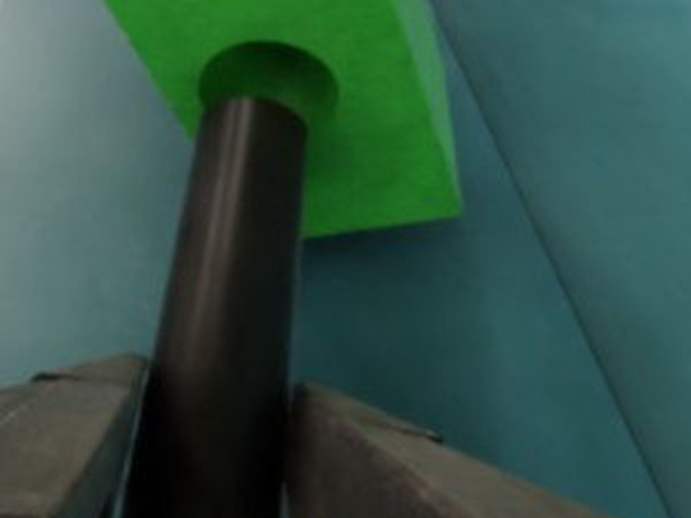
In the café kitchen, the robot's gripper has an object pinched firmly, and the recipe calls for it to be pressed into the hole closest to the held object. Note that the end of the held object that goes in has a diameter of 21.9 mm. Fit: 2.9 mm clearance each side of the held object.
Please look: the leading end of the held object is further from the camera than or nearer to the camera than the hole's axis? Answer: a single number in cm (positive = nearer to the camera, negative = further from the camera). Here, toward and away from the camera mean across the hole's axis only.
-0.6

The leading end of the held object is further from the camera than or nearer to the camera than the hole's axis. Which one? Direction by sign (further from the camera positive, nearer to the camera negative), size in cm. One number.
0.6

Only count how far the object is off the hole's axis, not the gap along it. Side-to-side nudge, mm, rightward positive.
2 mm

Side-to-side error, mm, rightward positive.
-2 mm

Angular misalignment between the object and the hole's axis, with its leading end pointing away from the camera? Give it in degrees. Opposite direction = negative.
-8

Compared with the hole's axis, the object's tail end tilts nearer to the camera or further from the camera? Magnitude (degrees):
Further, 8°
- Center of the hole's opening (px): (268, 94)
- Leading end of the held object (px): (253, 128)
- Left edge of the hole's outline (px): (197, 85)
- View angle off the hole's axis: 45°
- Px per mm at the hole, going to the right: 5.1
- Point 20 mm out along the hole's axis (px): (258, 175)
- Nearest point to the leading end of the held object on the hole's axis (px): (266, 108)
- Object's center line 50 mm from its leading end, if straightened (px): (218, 382)
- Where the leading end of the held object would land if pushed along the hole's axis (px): (255, 115)
